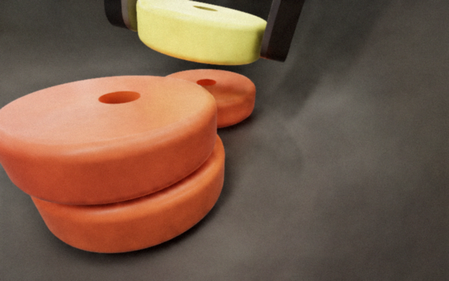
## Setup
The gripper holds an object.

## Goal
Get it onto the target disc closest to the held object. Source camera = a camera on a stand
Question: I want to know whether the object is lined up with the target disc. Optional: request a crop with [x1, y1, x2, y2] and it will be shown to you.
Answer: [80, 0, 310, 230]
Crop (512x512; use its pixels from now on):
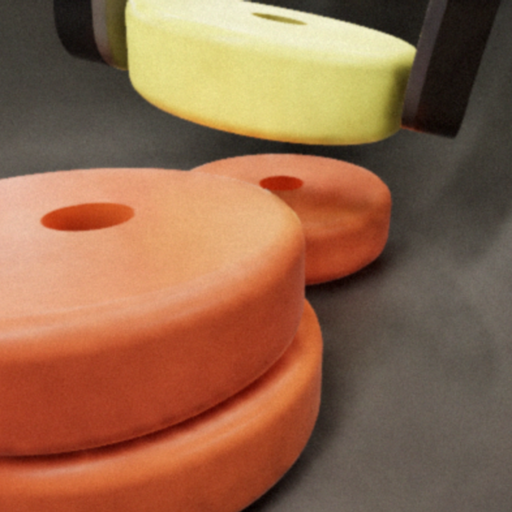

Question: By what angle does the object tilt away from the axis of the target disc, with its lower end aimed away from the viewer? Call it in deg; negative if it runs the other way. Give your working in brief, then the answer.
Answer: If it were straight, the object would be seen about 80° from end-on
It's seen about 77° from end-on
Its back end leans 80 - 77 = 3° toward the viewer, so its lower end points away from the viewer
Answer: 3

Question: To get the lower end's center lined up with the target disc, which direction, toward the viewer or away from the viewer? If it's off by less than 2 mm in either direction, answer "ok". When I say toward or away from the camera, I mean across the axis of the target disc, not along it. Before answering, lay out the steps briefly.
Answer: Lower end at [272, 102], target disc at [282, 180]
Gap along the axis ≈ 13.2 mm
Pushed straight on, it lands at [274, 193]
Its miss has a component of 13.4 px toward the viewer
Scale that way ≈ 2.03 px/mm
Offset = 13.4 / 2.03 = 6.6 mm
Answer: away

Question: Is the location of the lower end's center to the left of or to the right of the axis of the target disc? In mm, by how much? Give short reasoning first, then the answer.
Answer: Lower end at [272, 102], target disc at [282, 180]
Gap along the axis ≈ 13.2 mm
Pushed straight on, it lands at [274, 193]
Its miss has a component of 7.9 px to the left
Scale that way ≈ 6.19 px/mm
Offset = 7.9 / 6.19 = 1.3 mm
Answer: left, 1.3 mm

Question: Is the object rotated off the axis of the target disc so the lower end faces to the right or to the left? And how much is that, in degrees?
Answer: left, 7°
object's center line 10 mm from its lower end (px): [280, 21]
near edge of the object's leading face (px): [270, 144]
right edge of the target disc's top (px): [388, 181]
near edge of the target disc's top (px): [283, 222]
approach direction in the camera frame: [-0.03, 0.84, 0.55]
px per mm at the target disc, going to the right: 6.0
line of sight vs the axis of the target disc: 72°
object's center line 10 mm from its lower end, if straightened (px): [270, 20]
